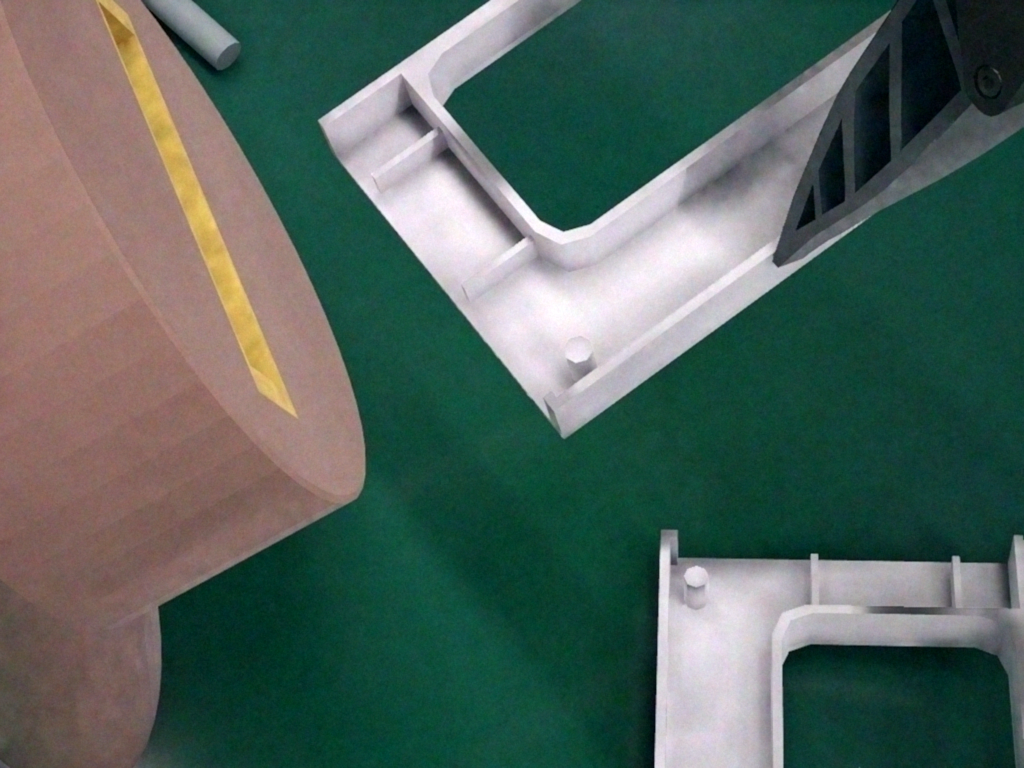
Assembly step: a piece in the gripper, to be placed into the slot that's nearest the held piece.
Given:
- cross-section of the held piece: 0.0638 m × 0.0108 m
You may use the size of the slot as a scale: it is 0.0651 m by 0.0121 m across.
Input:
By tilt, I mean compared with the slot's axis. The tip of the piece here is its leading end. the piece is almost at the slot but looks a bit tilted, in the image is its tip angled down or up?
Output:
its tip is angled down.
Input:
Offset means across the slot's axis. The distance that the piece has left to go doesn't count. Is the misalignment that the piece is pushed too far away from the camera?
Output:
Yes
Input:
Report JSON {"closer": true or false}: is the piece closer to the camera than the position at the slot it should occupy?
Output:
{"closer": false}
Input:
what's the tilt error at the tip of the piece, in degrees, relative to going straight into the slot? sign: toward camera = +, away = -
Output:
+15.5°
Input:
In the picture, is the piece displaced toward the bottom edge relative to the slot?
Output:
Yes
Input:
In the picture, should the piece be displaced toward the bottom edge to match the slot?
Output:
No
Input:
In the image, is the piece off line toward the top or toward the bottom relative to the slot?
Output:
Toward the bottom
